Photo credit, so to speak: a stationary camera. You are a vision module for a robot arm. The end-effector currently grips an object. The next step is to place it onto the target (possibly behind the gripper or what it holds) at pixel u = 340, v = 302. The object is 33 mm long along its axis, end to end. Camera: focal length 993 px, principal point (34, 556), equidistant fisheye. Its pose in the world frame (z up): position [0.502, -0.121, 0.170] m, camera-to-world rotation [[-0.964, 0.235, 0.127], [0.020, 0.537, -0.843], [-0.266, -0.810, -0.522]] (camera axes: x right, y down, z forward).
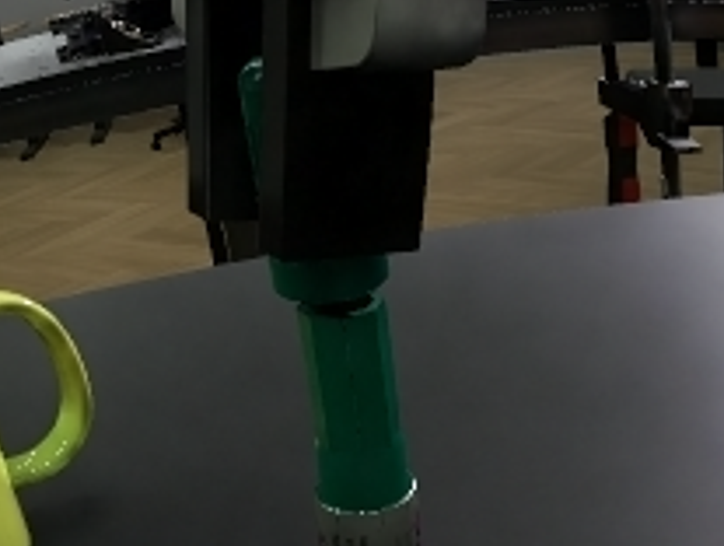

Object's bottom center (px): (329, 277)
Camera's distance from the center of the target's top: 14.6 cm
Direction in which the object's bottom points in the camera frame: [0.29, 0.75, 0.59]
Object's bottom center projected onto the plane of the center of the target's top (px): (333, 299)
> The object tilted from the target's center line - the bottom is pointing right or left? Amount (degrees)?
0°
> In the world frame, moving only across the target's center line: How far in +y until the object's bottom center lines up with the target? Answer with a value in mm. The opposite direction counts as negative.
+1.6
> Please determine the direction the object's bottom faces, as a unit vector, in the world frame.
[-0.02, -0.09, -1.00]
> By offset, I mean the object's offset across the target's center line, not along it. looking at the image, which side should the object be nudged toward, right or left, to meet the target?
right
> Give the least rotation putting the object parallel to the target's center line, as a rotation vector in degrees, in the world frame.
[5, -1, 0]
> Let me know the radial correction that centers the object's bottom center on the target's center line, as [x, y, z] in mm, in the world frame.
[-0.7, 1.6, 0.0]
